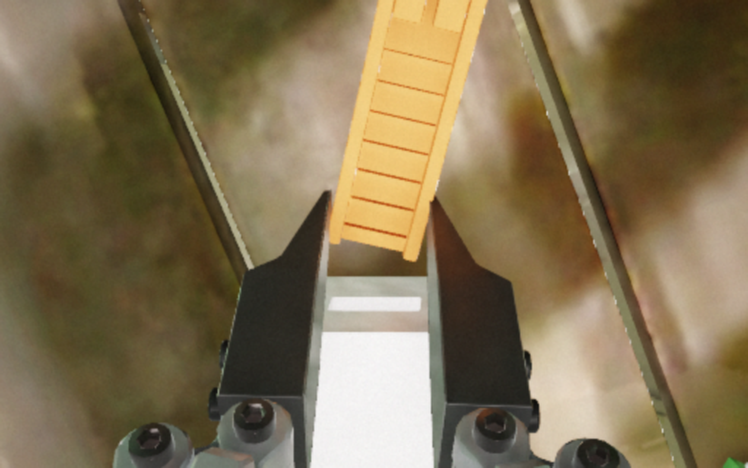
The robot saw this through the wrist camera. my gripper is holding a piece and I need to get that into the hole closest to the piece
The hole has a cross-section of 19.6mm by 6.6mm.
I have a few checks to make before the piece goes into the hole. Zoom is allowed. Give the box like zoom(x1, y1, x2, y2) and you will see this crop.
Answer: zoom(150, 0, 580, 430)
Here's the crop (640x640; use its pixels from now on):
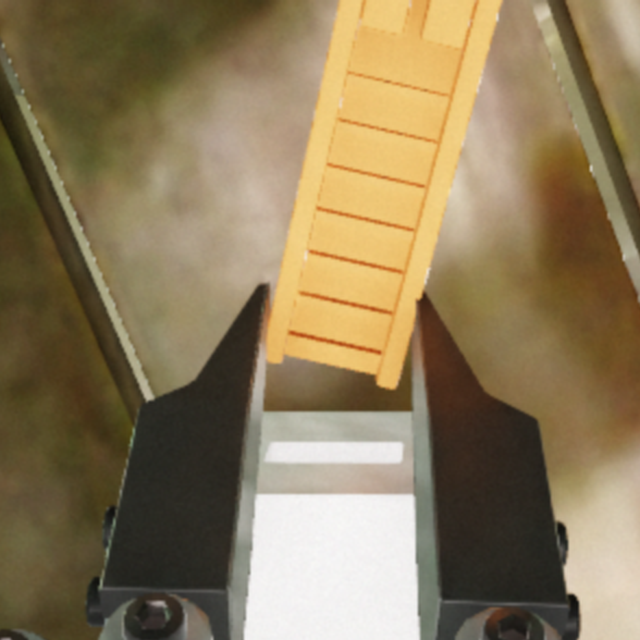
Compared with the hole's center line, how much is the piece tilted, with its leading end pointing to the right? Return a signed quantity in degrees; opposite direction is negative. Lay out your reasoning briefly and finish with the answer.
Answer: Leading end at (329, 367)
30 mm back along its center line: (380, 160)
If it were straight, that would be at (317, 151)
The difference has a component of 61.8 px to the right
At about 7.78 px/mm, that's 61.8 / 7.78 = 7.9 mm
Its rear end leans asin(7.9 / 30) = 15° that way, so its leading end points to the left
Answer: -15
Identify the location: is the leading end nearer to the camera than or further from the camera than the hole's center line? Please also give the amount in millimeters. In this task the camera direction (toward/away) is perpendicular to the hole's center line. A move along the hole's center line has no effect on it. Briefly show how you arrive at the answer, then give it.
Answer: Leading end at (329, 367), hole at (334, 452)
Gap along the axis ≈ 13.9 mm
Pushed straight in, it lands at (333, 458)
Its miss has a component of 6.4 px nearer to the camera
Scale that way ≈ 3.04 px/mm
Offset = 6.4 / 3.04 = 2.1 mm
Answer: 2.1 mm nearer
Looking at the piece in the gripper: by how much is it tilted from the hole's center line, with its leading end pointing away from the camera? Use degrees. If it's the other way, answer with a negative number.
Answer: 4
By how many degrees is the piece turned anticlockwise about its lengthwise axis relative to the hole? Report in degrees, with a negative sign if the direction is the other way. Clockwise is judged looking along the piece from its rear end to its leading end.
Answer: 4
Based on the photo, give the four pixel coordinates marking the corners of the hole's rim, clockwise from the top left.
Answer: (270, 442), (404, 442), (401, 462), (263, 462)
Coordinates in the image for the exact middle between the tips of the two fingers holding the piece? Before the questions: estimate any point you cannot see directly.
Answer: (341, 295)
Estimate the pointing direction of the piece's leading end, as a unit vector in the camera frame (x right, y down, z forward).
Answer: [-0.22, 0.89, 0.40]
